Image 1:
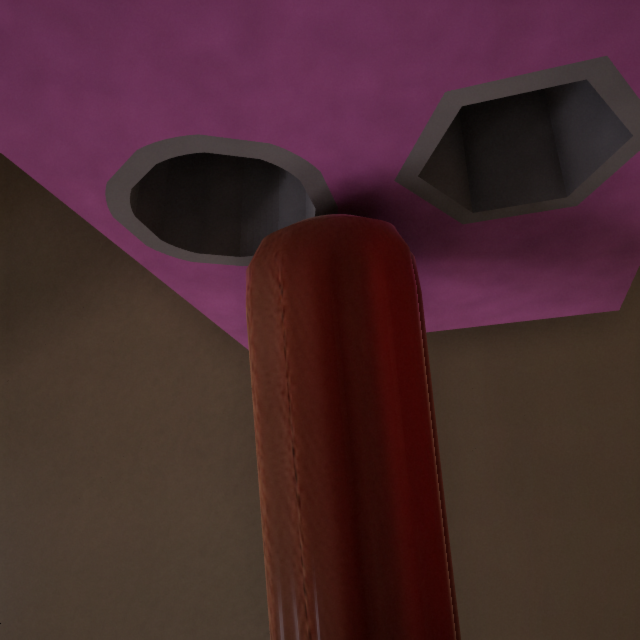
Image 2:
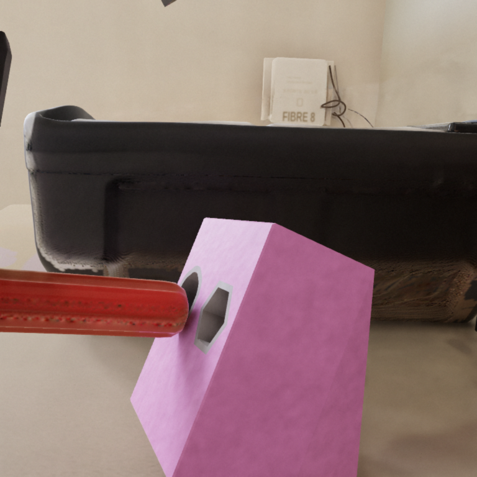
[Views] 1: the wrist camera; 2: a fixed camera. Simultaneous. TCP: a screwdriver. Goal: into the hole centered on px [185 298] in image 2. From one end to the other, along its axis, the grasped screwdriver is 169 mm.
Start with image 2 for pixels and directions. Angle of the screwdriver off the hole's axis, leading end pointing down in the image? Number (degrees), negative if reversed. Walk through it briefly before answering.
Leading end at (186, 310)
30 mm back along its center line: (90, 305)
If it were straight, that would be at (97, 278)
The difference has a component of 28.3 px down in the image
At about 3.38 px/mm, that's 28.3 / 3.38 = 8.4 mm
Its rear end leans asin(8.4 / 30) = 16° that way, so its leading end points up in the image
Final answer: -16
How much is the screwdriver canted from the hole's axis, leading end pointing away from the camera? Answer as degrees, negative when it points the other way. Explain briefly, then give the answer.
If it were straight, the screwdriver would be seen about 71° from end-on
It's seen about 73° from end-on
Its rear end leans 73 - 71 = 2° away from the camera, so its leading end points toward the camera
Final answer: -2
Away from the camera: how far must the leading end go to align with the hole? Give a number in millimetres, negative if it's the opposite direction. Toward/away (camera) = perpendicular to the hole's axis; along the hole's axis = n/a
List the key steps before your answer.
Image 2: leading end at (186, 310), hole at (185, 298)
Image 1: leading end at (326, 221), hole at (224, 212)
Let g be the gap along the axis, d the offset away from image 2's camera, and s the offset downward in image 2
s ≈ 3.7 mm
In image 2 it looks -1.8 mm out along the axis: 0.95 g + 0.31 d = -1.8
In image 1 it looks 10.6 mm across the axis (right is positive): -0.85 d + 0.53 s = 10.6
Solving: g = 1.4 mm, d = -10.2 mm
Final answer: 10.2
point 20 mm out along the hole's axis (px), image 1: (212, 395)
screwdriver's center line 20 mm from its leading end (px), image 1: (345, 414)
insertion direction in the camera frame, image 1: [-0.01, -0.92, 0.39]
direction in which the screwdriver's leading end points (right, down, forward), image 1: [-0.09, -0.99, 0.12]
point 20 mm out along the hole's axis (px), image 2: (130, 277)
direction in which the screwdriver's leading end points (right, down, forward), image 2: [0.92, 0.10, 0.37]
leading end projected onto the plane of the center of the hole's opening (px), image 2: (190, 312)
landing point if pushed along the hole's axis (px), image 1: (326, 210)
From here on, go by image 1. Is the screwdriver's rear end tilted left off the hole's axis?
no
